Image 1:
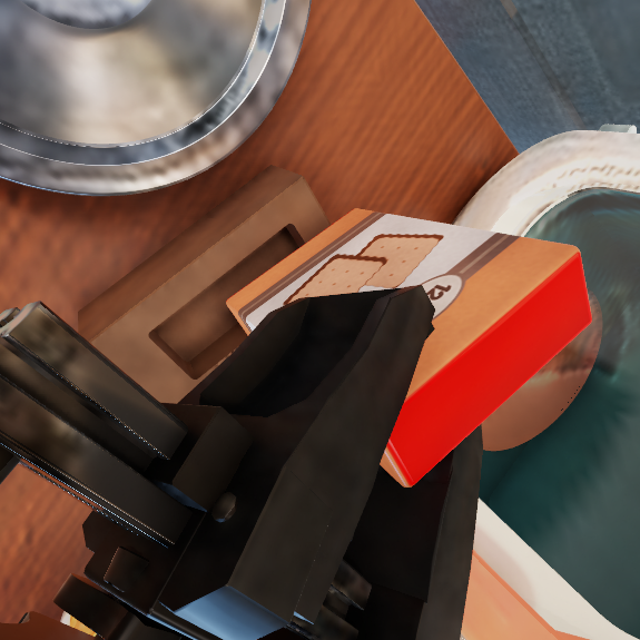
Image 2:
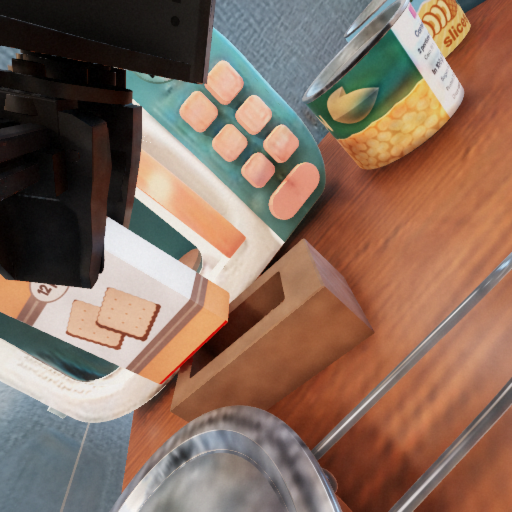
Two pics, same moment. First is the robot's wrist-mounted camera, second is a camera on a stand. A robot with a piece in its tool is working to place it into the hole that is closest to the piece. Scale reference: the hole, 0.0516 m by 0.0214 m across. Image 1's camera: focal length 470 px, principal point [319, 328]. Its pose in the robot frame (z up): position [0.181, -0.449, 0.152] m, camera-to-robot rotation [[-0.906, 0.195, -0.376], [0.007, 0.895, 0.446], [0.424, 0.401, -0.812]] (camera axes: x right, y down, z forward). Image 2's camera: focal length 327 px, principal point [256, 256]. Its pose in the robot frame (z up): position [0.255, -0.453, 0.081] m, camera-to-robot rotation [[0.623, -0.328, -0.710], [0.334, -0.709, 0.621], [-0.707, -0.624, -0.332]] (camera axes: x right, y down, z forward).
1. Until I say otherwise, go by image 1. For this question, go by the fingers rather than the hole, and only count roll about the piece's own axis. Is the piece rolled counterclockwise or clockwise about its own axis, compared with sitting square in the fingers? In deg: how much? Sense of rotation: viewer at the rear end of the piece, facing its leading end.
Clockwise, 6°
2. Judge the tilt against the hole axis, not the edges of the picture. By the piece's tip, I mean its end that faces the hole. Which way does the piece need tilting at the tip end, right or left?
Right
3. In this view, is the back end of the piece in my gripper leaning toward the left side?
No
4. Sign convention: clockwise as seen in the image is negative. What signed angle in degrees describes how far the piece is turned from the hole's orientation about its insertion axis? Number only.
-5
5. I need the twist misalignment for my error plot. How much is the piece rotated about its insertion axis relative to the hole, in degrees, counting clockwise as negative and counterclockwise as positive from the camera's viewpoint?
-5°
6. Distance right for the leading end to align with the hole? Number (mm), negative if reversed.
-18.5
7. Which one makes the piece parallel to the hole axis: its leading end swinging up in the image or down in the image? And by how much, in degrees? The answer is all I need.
Up, 6°
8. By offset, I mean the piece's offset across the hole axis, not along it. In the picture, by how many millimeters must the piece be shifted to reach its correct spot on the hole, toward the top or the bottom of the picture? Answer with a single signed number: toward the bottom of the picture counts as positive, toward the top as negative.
+7.1 mm
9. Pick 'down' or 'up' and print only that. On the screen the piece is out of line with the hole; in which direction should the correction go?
down
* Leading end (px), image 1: [304, 276]
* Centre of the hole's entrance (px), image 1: [241, 303]
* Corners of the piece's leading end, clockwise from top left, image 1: [222, 300], [354, 206], [376, 254], [254, 346]
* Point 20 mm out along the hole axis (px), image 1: [264, 331]
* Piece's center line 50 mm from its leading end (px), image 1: [410, 326]
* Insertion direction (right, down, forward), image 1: [-0.42, -0.40, 0.81]
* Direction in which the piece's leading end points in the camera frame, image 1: [-0.46, -0.30, 0.83]
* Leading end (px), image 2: [195, 340]
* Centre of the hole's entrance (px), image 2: [234, 324]
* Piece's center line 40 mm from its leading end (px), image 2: [107, 293]
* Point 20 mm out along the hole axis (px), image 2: [196, 294]
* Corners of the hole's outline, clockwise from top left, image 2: [196, 342], [279, 270], [285, 299], [189, 379]
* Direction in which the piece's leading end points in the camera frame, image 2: [0.77, 0.54, 0.36]
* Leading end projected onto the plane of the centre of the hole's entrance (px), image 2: [203, 345]
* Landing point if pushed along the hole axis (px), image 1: [299, 271]
